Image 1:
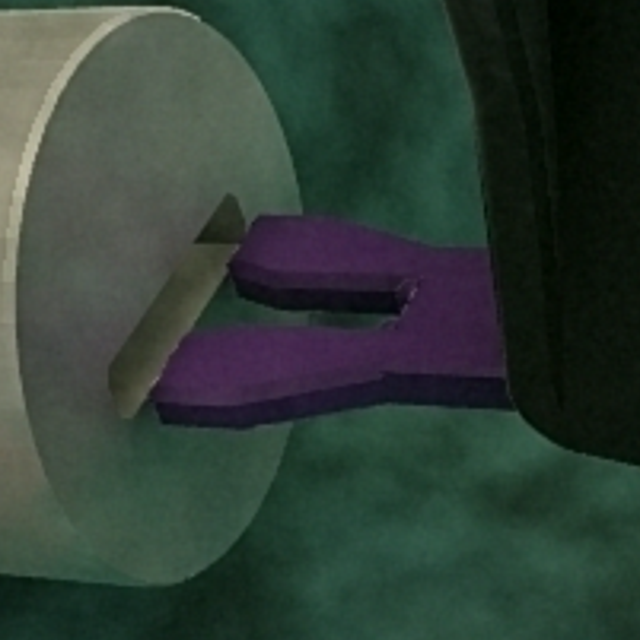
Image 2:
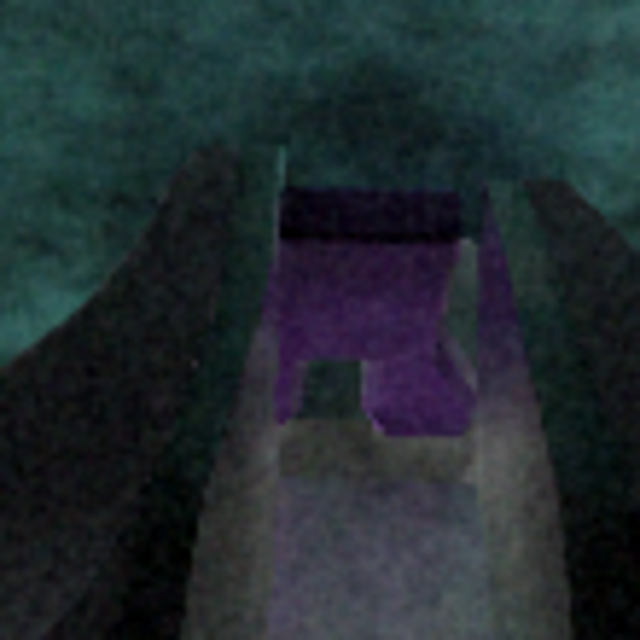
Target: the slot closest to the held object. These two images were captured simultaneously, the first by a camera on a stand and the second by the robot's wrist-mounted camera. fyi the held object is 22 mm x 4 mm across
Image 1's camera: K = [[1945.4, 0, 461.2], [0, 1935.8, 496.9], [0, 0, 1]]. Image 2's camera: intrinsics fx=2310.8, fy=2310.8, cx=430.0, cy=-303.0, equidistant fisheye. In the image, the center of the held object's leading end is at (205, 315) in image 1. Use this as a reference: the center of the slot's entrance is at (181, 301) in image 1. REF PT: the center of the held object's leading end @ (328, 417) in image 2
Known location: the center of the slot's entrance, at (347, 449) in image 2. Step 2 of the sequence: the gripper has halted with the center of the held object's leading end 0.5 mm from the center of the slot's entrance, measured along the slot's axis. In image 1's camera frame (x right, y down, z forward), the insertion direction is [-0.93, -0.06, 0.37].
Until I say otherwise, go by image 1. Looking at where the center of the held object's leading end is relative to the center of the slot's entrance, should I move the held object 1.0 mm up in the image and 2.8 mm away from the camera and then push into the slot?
Not yet. That move goes the wrong way. Move the held object 1.0 mm up in the image and 2.8 mm toward the camera. Then slide it straight in.
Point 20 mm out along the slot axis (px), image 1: (430, 309)
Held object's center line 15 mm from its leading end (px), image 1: (389, 323)
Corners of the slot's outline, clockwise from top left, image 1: (232, 185), (250, 236), (125, 428), (102, 375)
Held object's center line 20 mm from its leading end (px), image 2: (341, 316)
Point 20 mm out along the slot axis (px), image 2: (365, 356)
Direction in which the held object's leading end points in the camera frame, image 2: [-0.08, 0.63, 0.77]
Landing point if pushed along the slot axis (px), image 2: (328, 419)
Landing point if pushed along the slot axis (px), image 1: (199, 315)
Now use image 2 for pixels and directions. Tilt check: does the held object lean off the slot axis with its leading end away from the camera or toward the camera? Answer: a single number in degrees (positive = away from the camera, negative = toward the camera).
-1
